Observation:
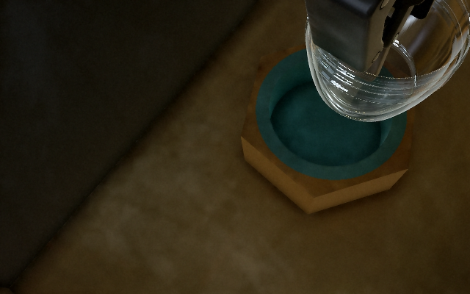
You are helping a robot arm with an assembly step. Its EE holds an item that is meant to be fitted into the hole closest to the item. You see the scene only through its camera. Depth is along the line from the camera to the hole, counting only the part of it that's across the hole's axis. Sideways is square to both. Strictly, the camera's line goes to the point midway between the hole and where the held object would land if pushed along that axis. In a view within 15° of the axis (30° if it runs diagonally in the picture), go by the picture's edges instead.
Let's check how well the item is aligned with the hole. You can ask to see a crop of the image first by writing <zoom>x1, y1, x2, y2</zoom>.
<zoom>180, 0, 470, 290</zoom>
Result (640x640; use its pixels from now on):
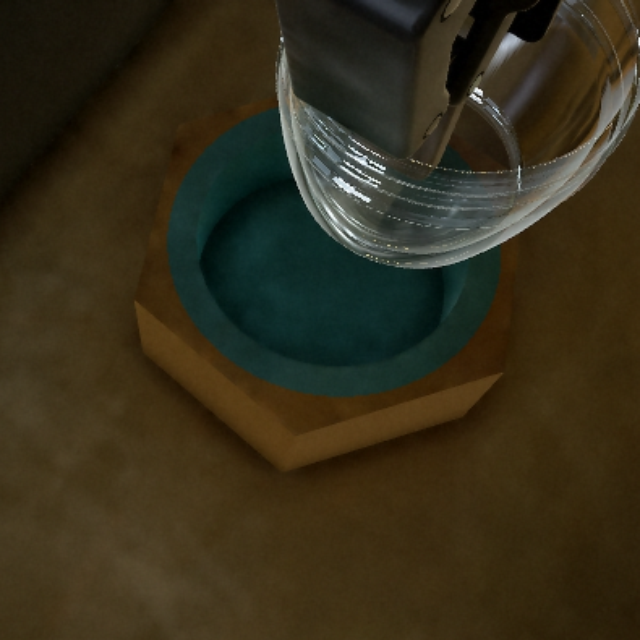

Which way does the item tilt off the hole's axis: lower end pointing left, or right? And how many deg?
1° left

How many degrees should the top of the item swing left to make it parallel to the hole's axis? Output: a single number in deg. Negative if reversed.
+1

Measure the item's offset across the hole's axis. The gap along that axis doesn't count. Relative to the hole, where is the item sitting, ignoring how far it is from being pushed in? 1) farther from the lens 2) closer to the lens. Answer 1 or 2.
1

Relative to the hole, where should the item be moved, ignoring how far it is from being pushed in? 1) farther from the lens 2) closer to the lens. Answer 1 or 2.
2

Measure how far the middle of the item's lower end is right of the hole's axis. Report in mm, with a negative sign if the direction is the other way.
+14.4

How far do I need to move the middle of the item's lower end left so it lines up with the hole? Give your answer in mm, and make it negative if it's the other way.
+14.4
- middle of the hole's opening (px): (331, 239)
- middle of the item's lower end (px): (406, 172)
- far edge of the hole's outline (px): (369, 129)
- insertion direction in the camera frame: [0.08, 0.36, 0.93]
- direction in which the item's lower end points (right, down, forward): [0.05, 0.38, 0.92]
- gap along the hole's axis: 12.2 mm
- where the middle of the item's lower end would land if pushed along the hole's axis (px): (398, 192)
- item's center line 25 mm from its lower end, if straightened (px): (424, 125)
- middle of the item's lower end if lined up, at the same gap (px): (336, 220)
